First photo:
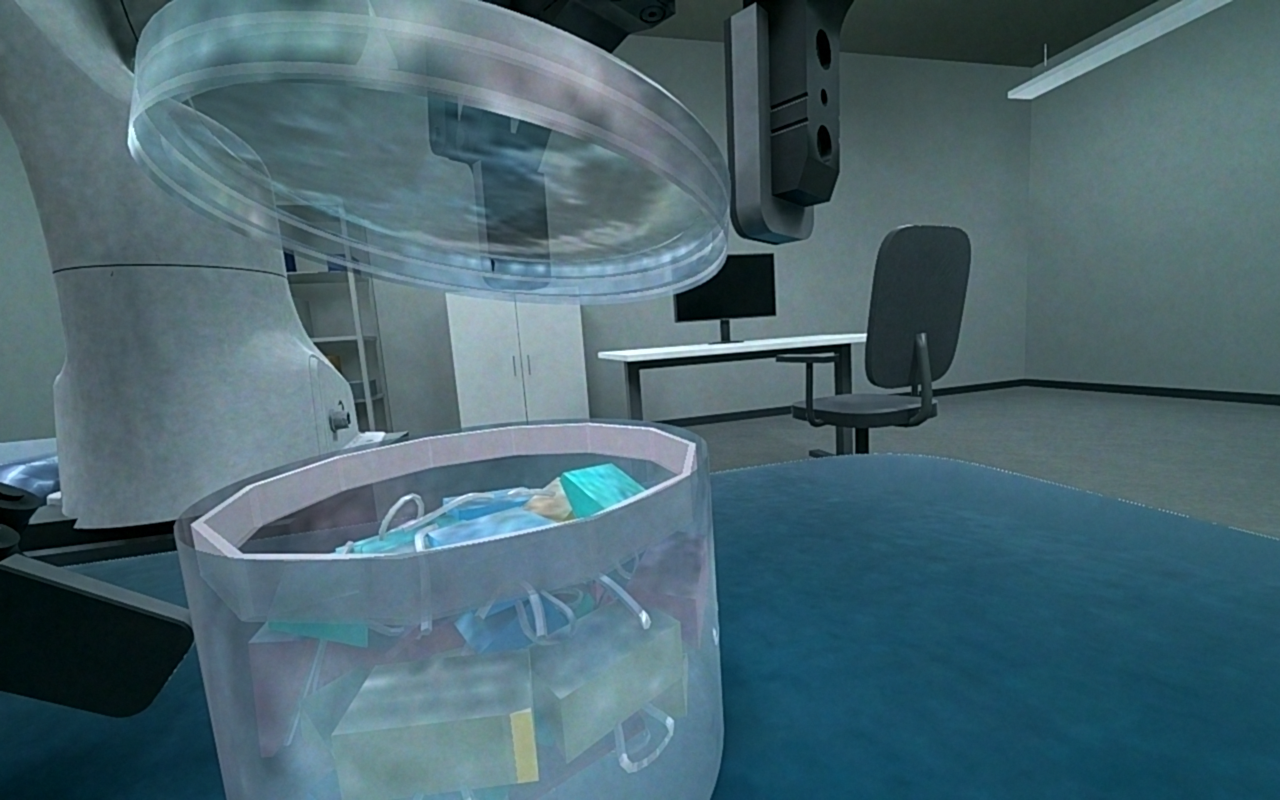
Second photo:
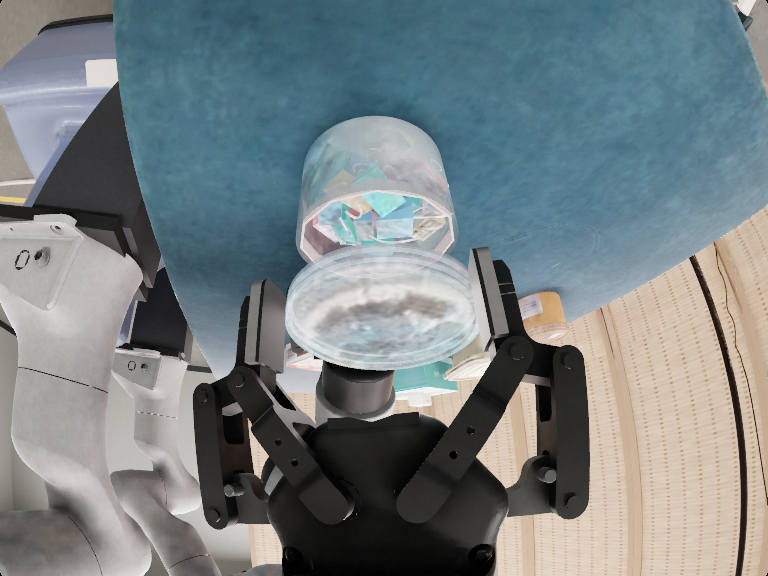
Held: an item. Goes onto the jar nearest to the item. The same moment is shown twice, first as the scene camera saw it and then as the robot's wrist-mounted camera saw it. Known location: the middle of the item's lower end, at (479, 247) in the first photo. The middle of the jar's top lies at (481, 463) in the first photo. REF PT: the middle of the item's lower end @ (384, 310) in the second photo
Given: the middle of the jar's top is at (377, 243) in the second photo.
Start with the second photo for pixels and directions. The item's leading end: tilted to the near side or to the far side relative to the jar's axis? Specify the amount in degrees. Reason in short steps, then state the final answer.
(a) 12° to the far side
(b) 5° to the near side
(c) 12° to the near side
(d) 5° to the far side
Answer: If it were straight, the item would be seen about 69° from end-on
It's seen about 57° from end-on
Its back end leans 69 - 57 = 12° to the near side, so its leading end points to the far side
Final answer: a
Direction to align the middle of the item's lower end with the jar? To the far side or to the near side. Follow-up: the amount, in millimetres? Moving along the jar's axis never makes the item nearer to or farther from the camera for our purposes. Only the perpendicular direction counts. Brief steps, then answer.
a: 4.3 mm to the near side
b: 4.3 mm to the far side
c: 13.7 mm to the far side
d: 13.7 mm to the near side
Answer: The second photo: leading end at (384, 310), jar at (377, 243)
The first photo: leading end at (479, 247), jar at (481, 463)
Let g be the gap along the axis, d the offset away from the second photo's camera, and s the offset to the right in the second photo
s ≈ 1.2 mm
In the second photo it looks 35.5 mm out along the axis: 0.84 g + 0.55 d = 35.5
In the first photo it looks 4.4 mm across the axis (right is positive): -0.94 d + 0.33 s = 4.4
Solving: g = 45.1 mm, d = -4.3 mm
Final answer: b
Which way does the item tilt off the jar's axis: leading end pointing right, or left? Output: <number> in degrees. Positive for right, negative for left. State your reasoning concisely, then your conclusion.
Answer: Leading end at (384, 310)
10 mm back along its center line: (384, 327)
If it were straight, that would be at (385, 329)
The difference has a component of 0.8 px left
At about 1.96 px/mm, that's 0.8 / 1.96 = 0.4 mm
Its back end leans asin(0.4 / 10) = 2° that way, so its leading end points right
Final answer: 2
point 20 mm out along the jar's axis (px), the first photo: (470, 371)
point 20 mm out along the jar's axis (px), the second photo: (379, 272)
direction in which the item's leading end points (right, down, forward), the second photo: [-0.02, -0.80, 0.60]
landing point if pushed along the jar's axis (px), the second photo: (379, 239)
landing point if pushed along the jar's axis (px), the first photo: (502, 460)
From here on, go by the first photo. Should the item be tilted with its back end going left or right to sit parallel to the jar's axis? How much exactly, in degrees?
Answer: left, 10°
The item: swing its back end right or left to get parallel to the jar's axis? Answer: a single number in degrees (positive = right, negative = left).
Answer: -10
